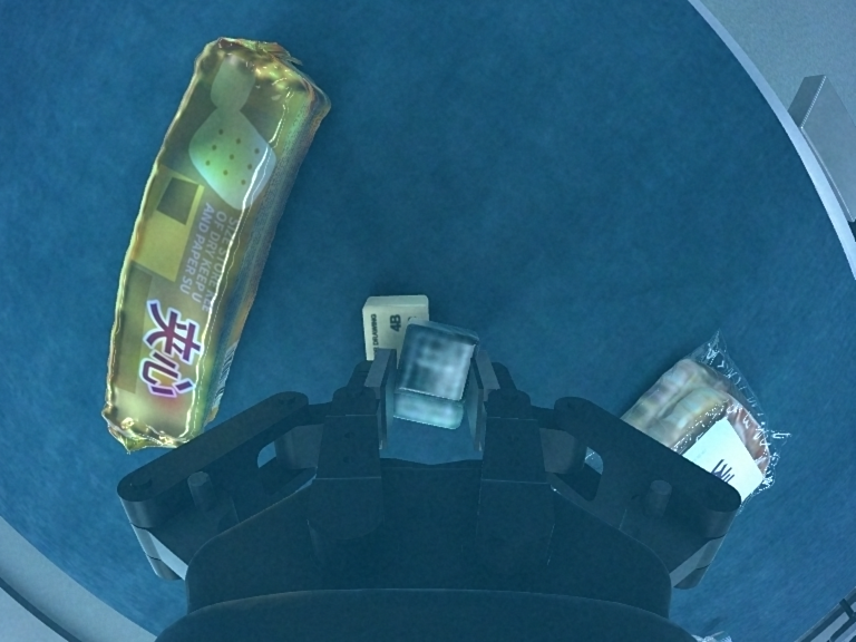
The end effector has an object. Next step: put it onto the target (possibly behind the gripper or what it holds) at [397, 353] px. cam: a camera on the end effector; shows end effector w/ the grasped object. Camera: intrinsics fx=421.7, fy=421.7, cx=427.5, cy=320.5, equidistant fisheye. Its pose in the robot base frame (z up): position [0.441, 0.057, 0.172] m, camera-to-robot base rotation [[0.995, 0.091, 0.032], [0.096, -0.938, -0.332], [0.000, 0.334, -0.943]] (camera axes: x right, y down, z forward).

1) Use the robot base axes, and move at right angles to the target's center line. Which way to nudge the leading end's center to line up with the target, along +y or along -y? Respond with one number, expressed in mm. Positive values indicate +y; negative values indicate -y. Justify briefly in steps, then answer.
Move right ≈ -14.8 mm, along [1.00, 0.02, 0.00]
Move farther from the camera ≈ -1.9 mm, along [0.02, -1.00, 0.00]
y: -14.8 × 0.02 + -1.9 × -1.0 = 1.6 mm
Answer: 1.6
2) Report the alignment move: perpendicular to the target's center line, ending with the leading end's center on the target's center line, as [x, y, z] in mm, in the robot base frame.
[-14.8, 1.6, 0.0]
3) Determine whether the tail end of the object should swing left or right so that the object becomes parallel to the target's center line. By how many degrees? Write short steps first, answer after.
Leading end at x=433, y=366
10 mm back along its center line: x=433, y=374
If it were straight, that would be at x=433, y=378
The difference has a component of 0.6 px left
At about 2.69 px/mm, that's 0.6 / 2.69 = 0.2 mm
Its tail end leans asin(0.2 / 10) = 1° that way, so its leading end points right
Answer: right, 1°
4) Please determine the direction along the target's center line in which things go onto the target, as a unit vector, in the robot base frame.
[0.00, 0.00, -1.00]
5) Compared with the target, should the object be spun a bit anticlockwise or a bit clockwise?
anticlockwise
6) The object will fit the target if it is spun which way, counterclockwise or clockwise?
counterclockwise
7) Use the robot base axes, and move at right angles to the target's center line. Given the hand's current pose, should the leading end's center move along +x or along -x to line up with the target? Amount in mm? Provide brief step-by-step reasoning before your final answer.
Move right ≈ -14.8 mm, along [1.00, 0.02, 0.00]
Move farther from the camera ≈ -1.9 mm, along [0.02, -1.00, 0.00]
x: -14.8 × 1.0 + -1.9 × 0.02 = -14.8 mm
Answer: -x, 14.8 mm
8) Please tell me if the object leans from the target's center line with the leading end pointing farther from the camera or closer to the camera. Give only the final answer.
farther
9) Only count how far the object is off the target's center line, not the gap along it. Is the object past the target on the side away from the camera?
Yes
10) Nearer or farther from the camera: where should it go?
nearer
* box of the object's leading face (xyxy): [390, 315, 477, 413]
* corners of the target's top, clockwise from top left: x=362, y=307, x=427, y=305, x=429, y=395, x=369, y=396
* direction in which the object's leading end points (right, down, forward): [0.01, -0.18, 0.98]
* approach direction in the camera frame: [0.00, -0.33, 0.94]
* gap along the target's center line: 6.1 mm
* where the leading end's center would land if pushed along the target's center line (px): x=433, y=359
